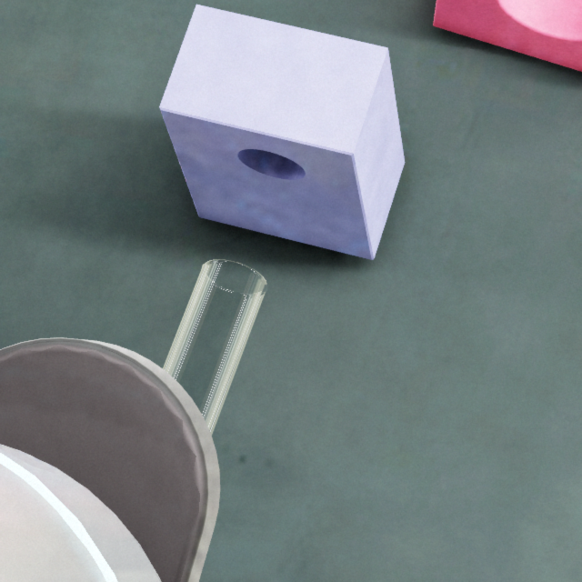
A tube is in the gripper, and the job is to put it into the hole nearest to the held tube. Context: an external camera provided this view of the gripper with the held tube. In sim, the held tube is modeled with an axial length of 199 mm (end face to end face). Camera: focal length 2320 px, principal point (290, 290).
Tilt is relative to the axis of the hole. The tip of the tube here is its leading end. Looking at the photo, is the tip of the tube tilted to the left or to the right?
To the right.

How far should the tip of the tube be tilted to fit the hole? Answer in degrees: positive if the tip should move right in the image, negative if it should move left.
-2°

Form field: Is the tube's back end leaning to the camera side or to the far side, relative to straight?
The back end leans 13° to the camera side.

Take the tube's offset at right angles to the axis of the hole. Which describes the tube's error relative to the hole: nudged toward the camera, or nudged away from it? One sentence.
It's nudged away from the camera.
